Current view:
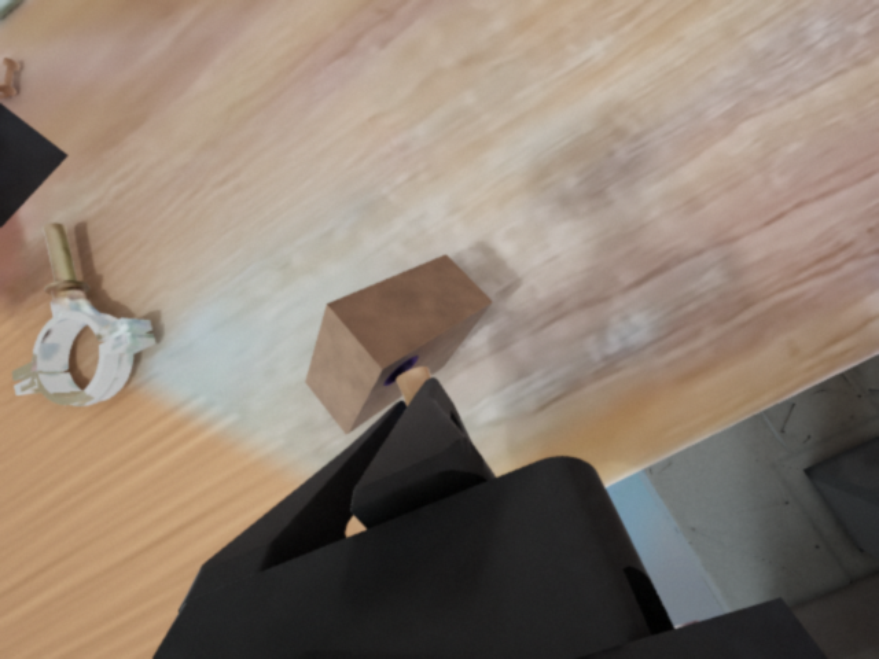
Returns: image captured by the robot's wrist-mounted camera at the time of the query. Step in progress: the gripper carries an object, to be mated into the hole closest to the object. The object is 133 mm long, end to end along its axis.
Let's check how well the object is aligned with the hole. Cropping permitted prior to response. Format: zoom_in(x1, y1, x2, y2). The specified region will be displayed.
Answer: zoom_in(320, 280, 460, 420)
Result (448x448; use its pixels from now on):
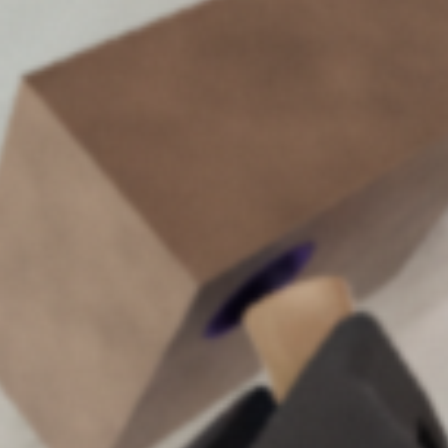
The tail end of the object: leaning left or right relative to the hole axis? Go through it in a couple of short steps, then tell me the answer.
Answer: Leading end at [295, 299]
10 mm back along its center line: [326, 385]
If it were straight, that would be at [355, 368]
The difference has a component of 32.1 px left
At about 9.44 px/mm, that's 32.1 / 9.44 = 3.4 mm
Its tail end leans asin(3.4 / 10) = 20° that way, so its leading end points right
Final answer: Left
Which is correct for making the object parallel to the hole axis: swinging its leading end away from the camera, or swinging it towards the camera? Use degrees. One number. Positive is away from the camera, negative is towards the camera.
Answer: -4
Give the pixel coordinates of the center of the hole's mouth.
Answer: [260, 290]
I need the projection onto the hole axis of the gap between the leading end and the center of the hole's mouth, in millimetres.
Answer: 4.9 mm
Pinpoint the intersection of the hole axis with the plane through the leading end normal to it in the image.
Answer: [287, 322]
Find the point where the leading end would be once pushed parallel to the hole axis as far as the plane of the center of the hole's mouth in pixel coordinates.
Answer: [266, 266]
